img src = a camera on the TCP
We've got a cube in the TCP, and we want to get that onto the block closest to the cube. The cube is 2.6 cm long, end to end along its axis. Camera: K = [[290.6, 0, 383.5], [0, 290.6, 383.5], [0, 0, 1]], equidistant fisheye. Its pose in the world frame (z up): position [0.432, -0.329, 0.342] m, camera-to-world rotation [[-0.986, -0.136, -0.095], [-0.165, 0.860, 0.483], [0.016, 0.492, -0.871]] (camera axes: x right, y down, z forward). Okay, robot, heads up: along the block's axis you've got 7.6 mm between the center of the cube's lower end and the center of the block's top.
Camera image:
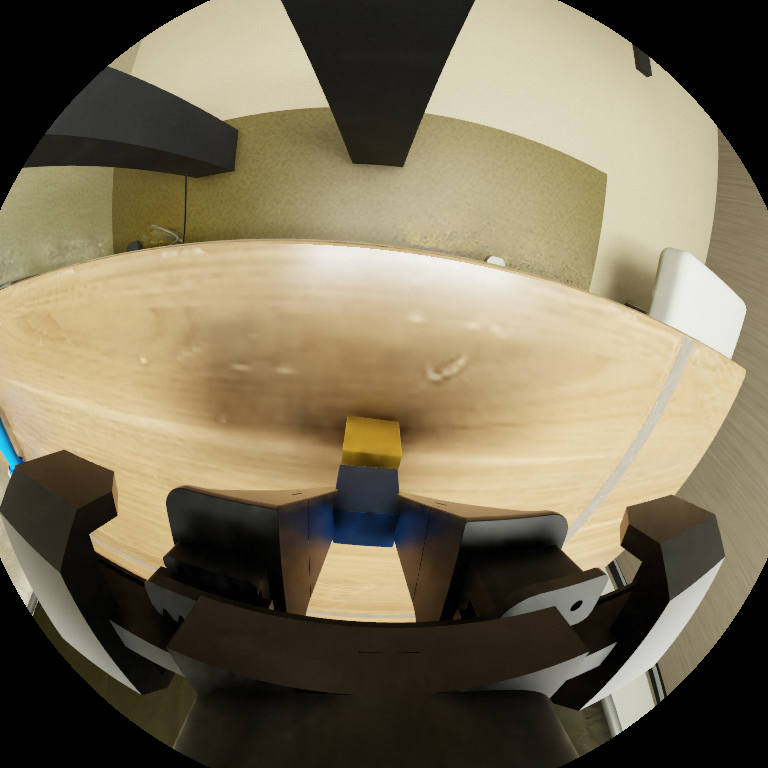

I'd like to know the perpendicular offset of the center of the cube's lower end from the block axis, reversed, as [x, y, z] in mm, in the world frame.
[-0.8, 0.3, 0.0]
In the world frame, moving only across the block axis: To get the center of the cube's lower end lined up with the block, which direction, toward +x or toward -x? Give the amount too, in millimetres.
-x, 0.8 mm
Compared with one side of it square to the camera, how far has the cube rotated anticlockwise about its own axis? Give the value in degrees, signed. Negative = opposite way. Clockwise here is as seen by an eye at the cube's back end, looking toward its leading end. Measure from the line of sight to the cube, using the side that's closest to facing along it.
-2
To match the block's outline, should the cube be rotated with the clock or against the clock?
with
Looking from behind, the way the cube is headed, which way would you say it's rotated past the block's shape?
Counterclockwise.
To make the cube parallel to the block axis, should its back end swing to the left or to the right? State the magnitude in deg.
Right, 1 degree
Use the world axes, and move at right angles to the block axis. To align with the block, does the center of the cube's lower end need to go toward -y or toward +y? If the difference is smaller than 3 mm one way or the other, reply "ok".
ok
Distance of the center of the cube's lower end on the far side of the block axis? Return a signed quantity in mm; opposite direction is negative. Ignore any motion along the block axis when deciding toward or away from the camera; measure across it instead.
-0.3
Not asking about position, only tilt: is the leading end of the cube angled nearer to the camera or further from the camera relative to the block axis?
Further
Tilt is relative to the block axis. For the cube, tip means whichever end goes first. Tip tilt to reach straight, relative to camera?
4° toward the camera.
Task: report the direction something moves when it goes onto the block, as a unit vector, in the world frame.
[0.00, 0.00, -1.00]
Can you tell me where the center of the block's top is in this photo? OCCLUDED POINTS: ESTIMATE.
(368, 473)
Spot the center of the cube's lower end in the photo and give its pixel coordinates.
(366, 485)
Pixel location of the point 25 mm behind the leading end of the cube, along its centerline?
(364, 528)
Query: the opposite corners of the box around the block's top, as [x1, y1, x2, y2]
[338, 449, 402, 494]
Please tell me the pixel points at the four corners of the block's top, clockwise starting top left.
(342, 449), (402, 456), (391, 494), (338, 488)
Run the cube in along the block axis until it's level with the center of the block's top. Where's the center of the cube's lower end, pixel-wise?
(367, 473)
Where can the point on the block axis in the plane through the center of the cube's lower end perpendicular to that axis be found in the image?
(368, 485)
